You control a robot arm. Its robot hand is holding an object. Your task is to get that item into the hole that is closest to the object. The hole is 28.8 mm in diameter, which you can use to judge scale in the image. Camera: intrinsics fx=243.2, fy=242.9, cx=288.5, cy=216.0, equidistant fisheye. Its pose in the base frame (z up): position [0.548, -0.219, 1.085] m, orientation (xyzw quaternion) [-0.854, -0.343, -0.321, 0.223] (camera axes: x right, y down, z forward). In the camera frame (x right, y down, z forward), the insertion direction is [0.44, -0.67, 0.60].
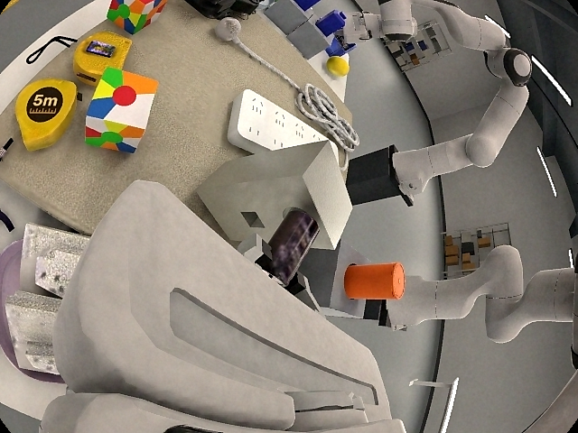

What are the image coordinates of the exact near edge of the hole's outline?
[304, 210]
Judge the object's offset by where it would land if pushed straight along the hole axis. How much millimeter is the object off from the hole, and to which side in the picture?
4.2 mm to the right
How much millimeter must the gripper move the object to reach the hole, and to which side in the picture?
4.2 mm to the left
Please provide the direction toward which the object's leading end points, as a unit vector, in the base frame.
[-0.11, 0.98, 0.18]
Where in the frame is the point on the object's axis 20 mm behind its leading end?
[291, 242]
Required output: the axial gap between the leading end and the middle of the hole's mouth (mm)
7.6
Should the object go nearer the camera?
No
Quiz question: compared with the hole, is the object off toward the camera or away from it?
Toward it
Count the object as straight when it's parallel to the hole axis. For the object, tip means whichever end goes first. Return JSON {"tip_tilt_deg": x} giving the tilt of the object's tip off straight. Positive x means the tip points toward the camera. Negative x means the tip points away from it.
{"tip_tilt_deg": 12}
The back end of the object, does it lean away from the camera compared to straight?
Yes
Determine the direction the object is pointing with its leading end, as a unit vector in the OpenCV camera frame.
[0.50, -0.76, 0.42]
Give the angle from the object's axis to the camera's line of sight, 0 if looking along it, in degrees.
64
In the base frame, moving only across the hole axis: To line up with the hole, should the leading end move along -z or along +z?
-z
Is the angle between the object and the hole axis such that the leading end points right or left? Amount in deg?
0°
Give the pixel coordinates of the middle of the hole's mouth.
[298, 220]
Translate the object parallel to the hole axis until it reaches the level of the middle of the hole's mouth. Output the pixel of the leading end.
[308, 214]
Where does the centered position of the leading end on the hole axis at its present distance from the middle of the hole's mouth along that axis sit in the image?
[294, 227]
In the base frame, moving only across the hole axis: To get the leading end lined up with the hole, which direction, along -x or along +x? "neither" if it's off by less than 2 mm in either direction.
+x
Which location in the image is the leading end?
[304, 221]
